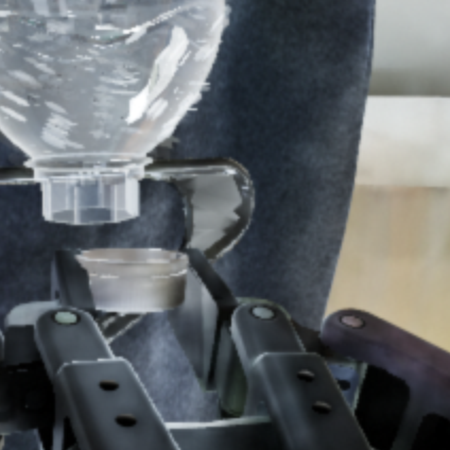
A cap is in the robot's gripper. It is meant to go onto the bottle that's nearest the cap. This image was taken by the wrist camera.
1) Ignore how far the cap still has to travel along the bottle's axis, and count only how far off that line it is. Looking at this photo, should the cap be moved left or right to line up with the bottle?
It should be moved left.
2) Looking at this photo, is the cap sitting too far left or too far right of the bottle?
It's sitting too far right.
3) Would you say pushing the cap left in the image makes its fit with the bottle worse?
No
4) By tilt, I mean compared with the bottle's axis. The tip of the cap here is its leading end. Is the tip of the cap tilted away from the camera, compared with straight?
Yes
